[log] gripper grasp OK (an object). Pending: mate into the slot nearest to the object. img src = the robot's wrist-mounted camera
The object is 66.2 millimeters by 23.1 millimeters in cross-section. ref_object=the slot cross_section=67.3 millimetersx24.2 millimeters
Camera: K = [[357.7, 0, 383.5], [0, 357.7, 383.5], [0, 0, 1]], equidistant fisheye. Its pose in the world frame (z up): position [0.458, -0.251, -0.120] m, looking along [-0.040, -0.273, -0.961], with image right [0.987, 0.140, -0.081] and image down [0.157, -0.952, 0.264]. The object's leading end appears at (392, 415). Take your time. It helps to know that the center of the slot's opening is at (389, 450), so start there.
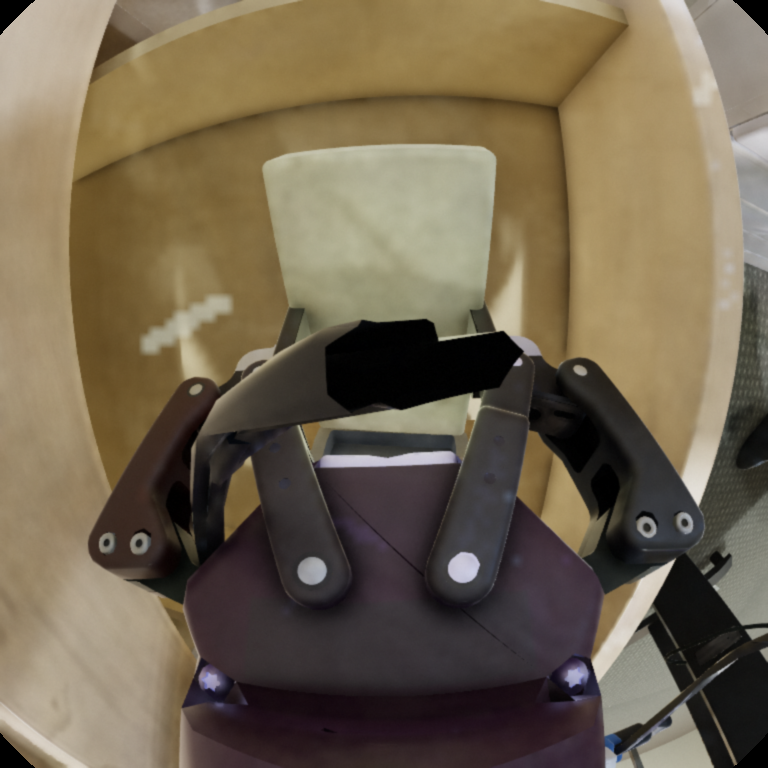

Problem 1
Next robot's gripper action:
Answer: Swing the object's rear end 2 degrees away from the camera, pivoting on its leading end. Shift the object 2.4 mm left and 3.4 mm towards the camera. Then guide it straight in.
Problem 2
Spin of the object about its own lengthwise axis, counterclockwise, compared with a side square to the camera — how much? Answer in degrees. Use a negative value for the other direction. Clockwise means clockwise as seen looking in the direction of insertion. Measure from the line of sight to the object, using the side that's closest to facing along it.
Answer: -8
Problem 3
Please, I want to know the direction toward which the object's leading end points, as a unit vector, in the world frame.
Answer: [0.14, -0.87, -0.47]
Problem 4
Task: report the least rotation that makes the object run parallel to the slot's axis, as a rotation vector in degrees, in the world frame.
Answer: [-2, -1, 0]
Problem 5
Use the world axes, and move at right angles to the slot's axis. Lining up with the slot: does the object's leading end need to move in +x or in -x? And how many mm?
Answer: -x, 1.8 mm
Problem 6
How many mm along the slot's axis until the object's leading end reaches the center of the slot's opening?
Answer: 22.0 mm
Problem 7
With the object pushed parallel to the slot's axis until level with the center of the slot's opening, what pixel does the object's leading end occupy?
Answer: (393, 445)
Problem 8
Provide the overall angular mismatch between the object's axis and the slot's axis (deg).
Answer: 2 degrees
